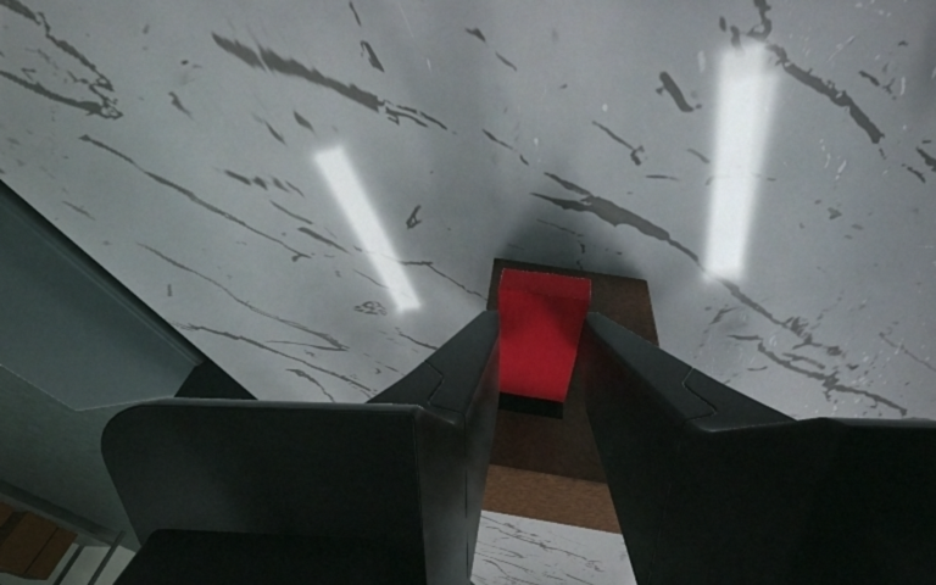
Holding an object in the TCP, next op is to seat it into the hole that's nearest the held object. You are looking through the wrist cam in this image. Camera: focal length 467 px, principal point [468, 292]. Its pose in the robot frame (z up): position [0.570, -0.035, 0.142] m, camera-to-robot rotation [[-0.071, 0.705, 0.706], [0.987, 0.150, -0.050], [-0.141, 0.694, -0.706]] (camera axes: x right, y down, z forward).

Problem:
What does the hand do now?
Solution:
Tilt the object's rear end 4 deg to the right and 4 deg away from the viewer, pivoting on its leading end. Roll it 3 deg anticlockwise, as seen from its rear end. Then push it straight in.

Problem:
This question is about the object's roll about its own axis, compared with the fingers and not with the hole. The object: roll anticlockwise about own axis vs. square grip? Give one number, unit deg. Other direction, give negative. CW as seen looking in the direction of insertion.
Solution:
-9

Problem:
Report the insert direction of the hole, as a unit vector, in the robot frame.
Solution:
[1.00, 0.00, 0.00]

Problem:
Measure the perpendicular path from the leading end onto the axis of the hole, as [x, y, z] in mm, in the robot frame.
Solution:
[0.0, 0.0, 0.6]

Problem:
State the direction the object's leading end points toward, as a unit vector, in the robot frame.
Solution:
[0.99, 0.09, -0.06]
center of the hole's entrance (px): [526, 401]
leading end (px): [530, 387]
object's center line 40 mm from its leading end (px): [543, 294]
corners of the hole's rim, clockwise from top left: [492, 383], [562, 395], [562, 419], [489, 407]
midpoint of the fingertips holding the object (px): [531, 332]
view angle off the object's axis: 31 deg
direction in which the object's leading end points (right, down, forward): [0.03, 0.67, 0.74]
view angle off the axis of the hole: 34 deg
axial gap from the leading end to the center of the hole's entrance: 6.5 mm
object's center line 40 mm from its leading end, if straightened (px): [559, 288]
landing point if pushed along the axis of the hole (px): [526, 399]
